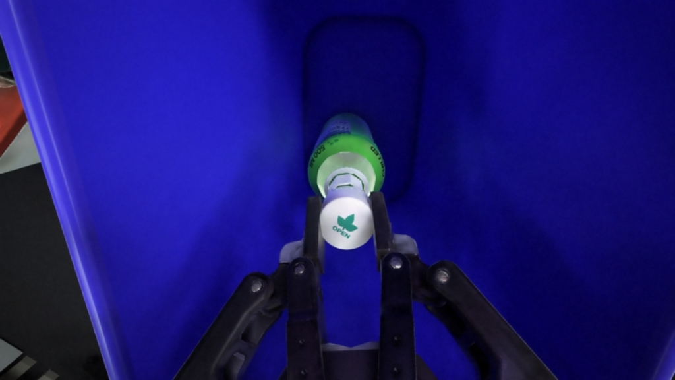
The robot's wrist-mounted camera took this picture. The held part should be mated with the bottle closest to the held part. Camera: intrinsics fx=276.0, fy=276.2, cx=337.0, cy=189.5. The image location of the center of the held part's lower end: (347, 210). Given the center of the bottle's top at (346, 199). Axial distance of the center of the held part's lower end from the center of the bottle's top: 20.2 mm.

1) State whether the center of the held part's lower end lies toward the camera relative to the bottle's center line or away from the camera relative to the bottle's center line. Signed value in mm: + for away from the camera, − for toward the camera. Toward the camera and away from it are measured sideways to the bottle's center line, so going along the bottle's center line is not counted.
-1.9
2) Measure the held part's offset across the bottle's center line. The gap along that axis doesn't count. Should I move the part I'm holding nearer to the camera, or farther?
I should move it farther.
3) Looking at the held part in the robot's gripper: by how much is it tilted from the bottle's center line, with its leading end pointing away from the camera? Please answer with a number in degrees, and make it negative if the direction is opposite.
6
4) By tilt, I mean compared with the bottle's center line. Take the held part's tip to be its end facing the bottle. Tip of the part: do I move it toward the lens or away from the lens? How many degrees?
Toward the lens, 6°
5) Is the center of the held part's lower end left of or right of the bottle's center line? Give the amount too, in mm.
Right, 0.4 mm
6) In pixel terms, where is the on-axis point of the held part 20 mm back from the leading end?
(346, 223)
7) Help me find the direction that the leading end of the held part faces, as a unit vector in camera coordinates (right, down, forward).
[0.05, -0.28, 0.96]
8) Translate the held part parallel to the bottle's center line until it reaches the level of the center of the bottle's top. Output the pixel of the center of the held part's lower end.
(346, 196)
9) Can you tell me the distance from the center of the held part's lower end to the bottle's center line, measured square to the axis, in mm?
1.9 mm
